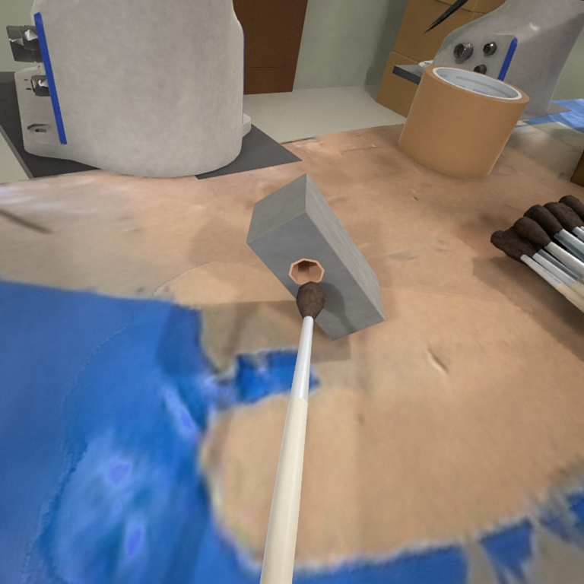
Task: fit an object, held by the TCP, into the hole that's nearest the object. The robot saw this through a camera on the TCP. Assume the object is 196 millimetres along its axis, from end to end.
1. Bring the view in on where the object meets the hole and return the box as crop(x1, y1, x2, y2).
crop(240, 240, 400, 400)
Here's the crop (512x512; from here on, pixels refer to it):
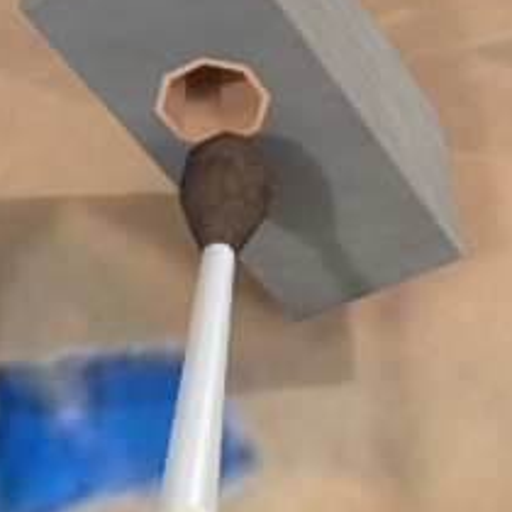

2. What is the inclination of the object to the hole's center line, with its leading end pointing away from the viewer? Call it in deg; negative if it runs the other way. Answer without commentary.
3

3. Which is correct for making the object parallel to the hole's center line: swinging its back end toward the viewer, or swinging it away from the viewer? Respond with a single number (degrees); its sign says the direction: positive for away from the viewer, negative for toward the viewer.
3

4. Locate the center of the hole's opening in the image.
(212, 103)

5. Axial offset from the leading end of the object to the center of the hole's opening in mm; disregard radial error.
8 mm

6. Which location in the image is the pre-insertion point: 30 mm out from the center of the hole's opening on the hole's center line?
(208, 265)

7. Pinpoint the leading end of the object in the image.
(231, 151)

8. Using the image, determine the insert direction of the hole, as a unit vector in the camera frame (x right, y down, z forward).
[0.04, -0.67, 0.74]

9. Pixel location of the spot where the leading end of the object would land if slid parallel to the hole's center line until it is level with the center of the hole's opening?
(231, 113)

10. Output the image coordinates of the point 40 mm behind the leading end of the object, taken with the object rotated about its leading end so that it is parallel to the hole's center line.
(229, 394)

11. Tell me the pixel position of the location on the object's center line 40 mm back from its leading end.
(202, 381)

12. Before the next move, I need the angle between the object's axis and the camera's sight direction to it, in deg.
39°

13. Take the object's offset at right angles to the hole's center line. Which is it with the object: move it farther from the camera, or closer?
Move it closer to the camera, 2 mm.

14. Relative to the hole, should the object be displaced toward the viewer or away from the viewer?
Toward the viewer

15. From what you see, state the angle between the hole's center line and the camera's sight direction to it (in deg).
40°

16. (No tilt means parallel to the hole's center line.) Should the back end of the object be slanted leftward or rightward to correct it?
It should be slanted rightward.

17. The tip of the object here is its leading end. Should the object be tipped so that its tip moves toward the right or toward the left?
Its tip should move toward the left.
